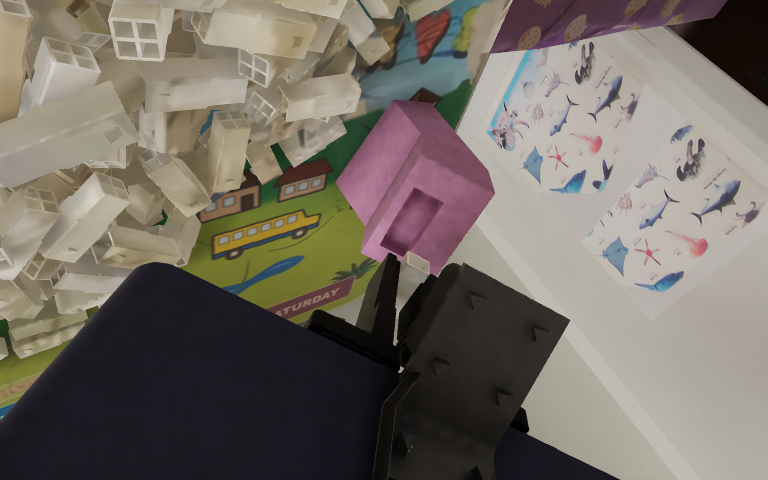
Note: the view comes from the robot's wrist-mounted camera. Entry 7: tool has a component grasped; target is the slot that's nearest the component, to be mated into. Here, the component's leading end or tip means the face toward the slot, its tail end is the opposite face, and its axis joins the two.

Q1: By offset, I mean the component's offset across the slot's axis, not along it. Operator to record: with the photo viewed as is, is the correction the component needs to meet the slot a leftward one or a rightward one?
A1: Rightward
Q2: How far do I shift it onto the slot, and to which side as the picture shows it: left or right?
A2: 2.7 mm to the right
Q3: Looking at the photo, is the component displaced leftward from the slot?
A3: Yes
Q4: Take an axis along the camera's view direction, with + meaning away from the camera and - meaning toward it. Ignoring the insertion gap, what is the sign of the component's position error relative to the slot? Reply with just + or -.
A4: +
